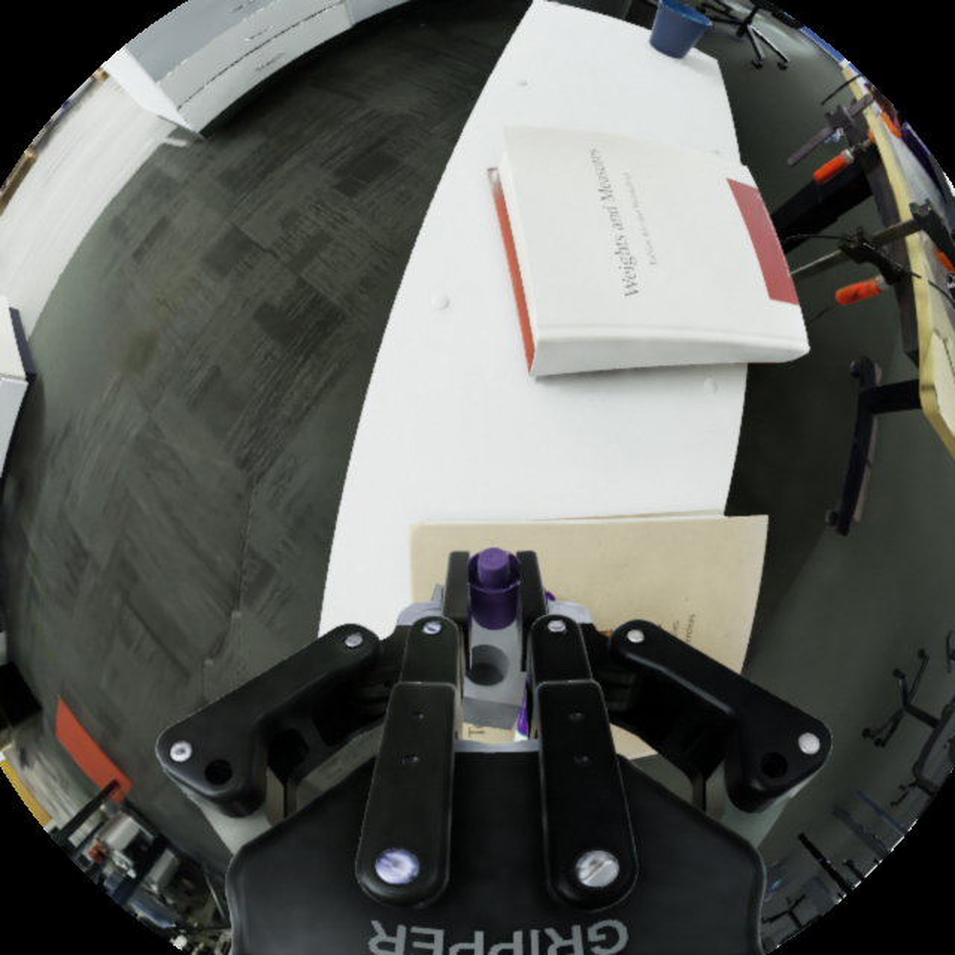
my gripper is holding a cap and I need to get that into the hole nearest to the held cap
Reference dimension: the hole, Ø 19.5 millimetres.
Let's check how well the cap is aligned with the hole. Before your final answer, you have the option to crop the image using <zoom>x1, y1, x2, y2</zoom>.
<zoom>370, 550, 580, 760</zoom>
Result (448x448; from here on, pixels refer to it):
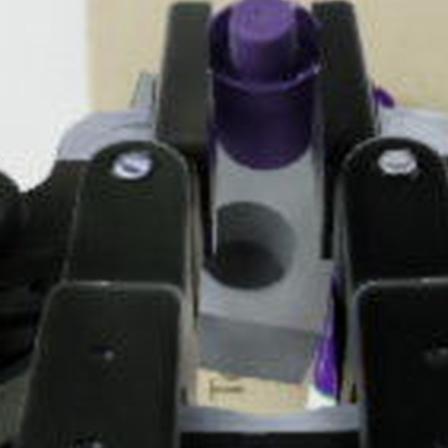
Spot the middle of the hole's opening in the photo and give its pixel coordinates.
[246, 244]
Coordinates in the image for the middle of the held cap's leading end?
[265, 131]
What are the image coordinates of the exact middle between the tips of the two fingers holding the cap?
[262, 50]
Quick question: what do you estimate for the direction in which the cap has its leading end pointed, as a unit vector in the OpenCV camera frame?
[0.04, 0.81, 0.58]
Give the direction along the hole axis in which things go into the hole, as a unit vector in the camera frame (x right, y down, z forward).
[-0.07, 0.82, 0.57]
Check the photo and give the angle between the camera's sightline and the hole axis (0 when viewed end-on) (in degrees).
27°
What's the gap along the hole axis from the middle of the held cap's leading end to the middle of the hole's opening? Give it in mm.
30.8 mm
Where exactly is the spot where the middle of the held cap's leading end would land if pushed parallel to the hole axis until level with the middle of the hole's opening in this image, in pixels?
[249, 220]
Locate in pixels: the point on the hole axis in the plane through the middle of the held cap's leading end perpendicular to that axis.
[262, 159]
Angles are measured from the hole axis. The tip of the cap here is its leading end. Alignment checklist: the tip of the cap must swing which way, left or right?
left
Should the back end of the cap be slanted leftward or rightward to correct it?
It should be slanted rightward.
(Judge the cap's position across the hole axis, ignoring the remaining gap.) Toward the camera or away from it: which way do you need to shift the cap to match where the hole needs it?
Toward
